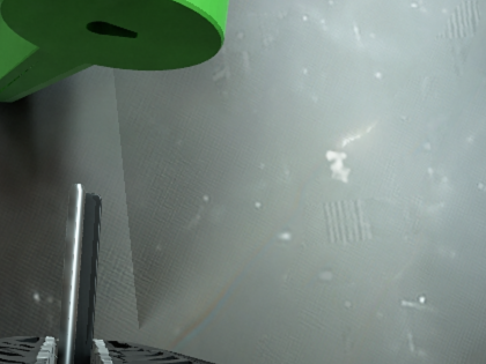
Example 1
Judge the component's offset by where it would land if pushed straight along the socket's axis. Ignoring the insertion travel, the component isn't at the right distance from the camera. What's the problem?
It's too close to the camera.

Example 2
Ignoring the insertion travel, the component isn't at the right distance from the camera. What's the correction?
Move it farther from the camera.

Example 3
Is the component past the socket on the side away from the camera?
No

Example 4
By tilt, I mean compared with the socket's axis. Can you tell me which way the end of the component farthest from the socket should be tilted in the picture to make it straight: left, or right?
Left

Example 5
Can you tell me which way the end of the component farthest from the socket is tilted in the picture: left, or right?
Right

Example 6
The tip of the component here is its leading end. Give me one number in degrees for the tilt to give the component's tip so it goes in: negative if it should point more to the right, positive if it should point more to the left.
-5°
